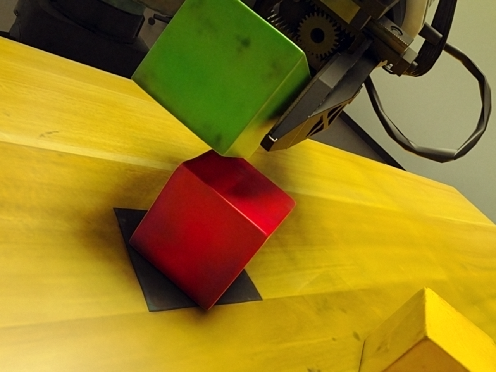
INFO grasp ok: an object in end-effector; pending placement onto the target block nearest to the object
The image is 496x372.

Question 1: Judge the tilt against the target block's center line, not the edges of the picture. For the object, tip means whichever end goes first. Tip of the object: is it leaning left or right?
Left.

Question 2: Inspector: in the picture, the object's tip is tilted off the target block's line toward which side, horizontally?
Left

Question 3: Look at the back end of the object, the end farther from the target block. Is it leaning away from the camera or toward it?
Away

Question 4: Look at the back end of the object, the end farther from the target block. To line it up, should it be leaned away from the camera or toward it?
Toward it

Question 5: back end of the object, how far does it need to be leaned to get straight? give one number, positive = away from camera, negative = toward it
-15°

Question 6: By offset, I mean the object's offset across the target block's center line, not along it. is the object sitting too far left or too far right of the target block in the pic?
too far left

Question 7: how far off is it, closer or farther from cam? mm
farther, 1.4 mm

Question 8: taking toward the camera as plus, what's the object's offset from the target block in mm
-1.4 mm
